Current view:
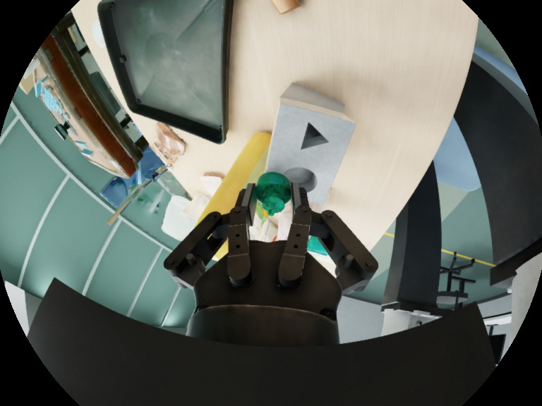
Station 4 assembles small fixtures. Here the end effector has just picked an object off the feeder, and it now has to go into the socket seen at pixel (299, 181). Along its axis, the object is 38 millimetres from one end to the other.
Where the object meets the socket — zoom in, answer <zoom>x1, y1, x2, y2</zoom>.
<zoom>190, 120, 330, 260</zoom>
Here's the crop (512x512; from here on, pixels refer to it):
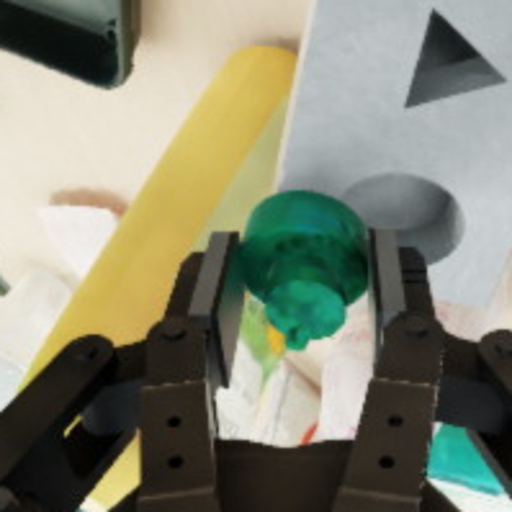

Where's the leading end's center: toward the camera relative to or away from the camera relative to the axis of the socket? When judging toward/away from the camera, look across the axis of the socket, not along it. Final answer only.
toward

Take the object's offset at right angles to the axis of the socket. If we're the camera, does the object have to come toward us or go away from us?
away from us

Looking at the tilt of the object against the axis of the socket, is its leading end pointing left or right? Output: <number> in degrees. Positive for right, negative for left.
-1

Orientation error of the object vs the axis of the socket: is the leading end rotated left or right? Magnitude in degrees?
left, 1°

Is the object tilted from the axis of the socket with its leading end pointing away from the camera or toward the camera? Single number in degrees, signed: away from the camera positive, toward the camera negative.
4

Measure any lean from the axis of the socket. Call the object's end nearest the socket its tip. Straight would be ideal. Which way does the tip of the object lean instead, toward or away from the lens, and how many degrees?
Away from the lens, 4°

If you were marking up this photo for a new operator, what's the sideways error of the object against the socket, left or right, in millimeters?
Left, 27 mm

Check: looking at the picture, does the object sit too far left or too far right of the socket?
Too far left
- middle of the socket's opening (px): [399, 224]
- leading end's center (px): [307, 237]
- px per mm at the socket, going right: 3.4
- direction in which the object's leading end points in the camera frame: [0.02, -0.57, 0.82]
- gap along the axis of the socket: 9 mm
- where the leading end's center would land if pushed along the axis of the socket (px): [307, 220]
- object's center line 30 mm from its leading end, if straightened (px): [305, 304]
